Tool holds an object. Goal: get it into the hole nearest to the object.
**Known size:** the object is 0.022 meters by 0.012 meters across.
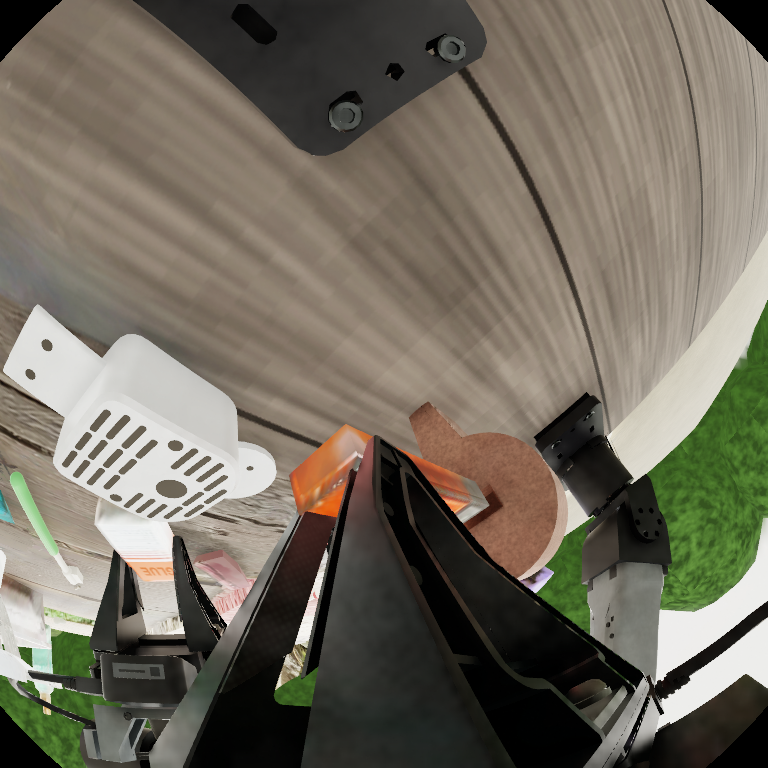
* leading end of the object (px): (460, 508)
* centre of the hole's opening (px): (476, 509)
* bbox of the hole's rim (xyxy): [451, 484, 503, 533]
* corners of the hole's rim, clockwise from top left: (451, 511), (489, 484), (503, 506), (463, 533)
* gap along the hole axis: 20 mm
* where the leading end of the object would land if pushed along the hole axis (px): (478, 513)
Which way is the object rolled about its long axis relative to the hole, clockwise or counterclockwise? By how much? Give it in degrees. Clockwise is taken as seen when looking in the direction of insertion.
0 degrees
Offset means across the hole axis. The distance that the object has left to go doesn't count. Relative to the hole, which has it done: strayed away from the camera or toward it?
toward
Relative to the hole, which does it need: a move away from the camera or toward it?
away
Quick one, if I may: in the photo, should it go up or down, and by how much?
Up, 2 mm
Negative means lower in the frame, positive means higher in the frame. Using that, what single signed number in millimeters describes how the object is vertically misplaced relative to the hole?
-2 mm
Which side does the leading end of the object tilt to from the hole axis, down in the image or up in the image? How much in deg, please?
1 degree up
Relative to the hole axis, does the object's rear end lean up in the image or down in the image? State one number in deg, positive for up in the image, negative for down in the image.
-1
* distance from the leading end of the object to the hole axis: 2 mm
